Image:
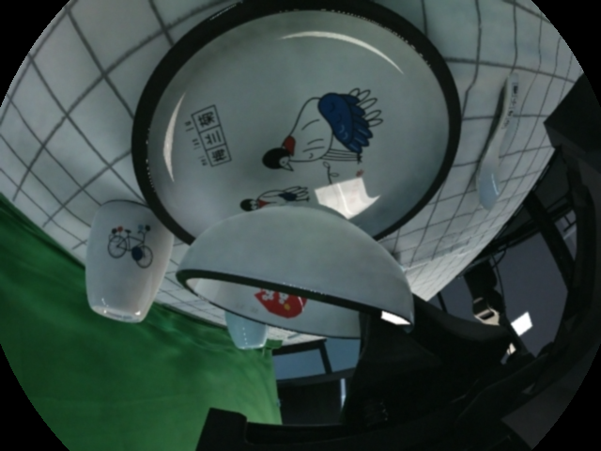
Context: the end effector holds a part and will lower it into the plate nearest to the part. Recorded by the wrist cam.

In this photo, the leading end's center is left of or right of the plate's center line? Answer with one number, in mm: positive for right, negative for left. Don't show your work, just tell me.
-4.1
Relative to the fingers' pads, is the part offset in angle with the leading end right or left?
Right
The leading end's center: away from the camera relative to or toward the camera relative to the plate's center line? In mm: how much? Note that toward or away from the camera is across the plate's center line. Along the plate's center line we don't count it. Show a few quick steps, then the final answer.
Leading end at (310, 228), plate at (308, 189)
Gap along the axis ≈ 13.3 mm
Pushed straight in, it lands at (306, 211)
Its miss has a component of 20.4 px away from the camera
Scale that way ≈ 1.15 px/mm
Offset = 20.4 / 1.15 = 17.7 mm
Final answer: 17.7 mm away
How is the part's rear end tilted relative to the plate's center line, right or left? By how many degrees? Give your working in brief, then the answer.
Leading end at (310, 228)
50 mm back along its center line: (289, 315)
If it were straight, that would be at (329, 315)
The difference has a component of 39.0 px left
At about 2.11 px/mm, that's 39.0 / 2.11 = 18.5 mm
Its rear end leans asin(18.5 / 50) = 22° that way, so its leading end points right
Final answer: 22° left
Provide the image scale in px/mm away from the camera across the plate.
1.3
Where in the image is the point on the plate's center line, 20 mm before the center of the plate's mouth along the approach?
(316, 218)
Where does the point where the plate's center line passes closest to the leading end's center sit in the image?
(313, 208)
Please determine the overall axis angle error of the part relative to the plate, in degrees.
22
